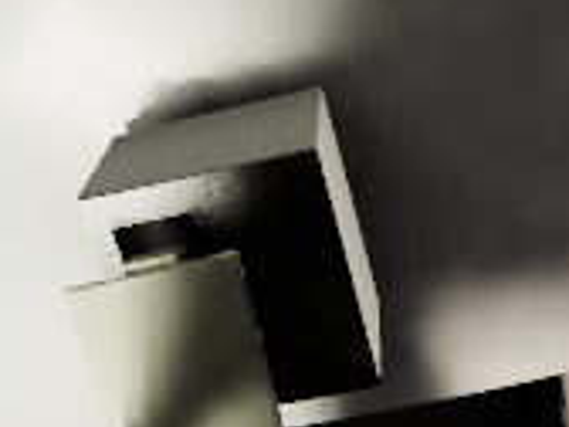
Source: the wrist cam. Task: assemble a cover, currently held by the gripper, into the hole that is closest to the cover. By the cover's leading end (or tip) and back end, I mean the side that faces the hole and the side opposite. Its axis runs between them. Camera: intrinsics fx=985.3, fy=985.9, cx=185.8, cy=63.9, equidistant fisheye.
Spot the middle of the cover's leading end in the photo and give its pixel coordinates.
(160, 258)
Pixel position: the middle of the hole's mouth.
(160, 246)
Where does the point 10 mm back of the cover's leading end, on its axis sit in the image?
(152, 276)
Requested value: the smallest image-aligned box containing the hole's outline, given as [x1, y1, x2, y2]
[110, 212, 209, 278]
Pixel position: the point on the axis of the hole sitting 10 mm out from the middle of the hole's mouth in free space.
(149, 275)
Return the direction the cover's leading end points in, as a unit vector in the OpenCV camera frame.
[0.10, -0.09, 0.99]
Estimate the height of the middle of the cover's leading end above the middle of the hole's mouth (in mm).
1.0
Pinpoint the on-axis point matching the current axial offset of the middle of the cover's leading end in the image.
(159, 249)
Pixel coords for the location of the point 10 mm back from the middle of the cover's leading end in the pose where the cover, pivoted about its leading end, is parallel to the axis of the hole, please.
(149, 288)
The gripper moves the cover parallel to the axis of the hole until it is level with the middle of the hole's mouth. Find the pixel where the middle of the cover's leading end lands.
(161, 256)
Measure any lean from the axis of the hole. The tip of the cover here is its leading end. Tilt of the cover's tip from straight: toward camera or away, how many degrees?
Away, 12.7°
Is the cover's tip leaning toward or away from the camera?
It's leaning away from the camera.
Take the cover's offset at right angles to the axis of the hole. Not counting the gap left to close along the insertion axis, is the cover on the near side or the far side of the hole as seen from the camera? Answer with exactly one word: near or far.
far
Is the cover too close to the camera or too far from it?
Too far
